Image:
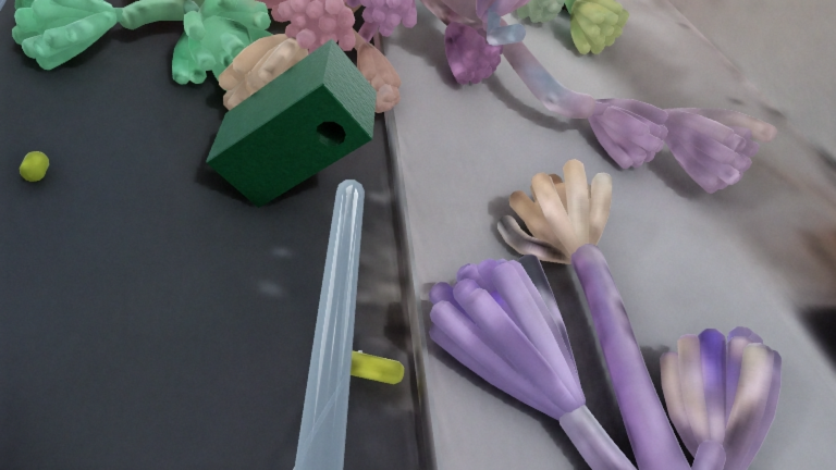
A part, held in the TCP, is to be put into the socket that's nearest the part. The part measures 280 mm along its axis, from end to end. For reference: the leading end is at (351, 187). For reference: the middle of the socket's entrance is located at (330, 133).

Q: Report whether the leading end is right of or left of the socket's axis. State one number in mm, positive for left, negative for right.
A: -7.2
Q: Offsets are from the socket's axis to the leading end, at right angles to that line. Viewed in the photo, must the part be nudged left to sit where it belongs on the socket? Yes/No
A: Yes
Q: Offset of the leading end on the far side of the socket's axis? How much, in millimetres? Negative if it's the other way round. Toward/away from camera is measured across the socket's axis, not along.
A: 1.4
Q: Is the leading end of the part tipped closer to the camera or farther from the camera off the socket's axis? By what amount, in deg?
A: 9° farther
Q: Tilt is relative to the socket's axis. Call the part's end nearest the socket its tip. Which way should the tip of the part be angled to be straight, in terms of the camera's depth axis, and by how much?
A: Toward the camera, 9°
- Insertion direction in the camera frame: [0.00, -0.68, 0.73]
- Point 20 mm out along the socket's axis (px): (322, 179)
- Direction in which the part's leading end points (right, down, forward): [-0.03, -0.56, 0.83]
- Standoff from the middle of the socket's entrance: 19.4 mm
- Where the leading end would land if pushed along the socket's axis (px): (356, 142)
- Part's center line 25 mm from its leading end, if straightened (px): (342, 258)
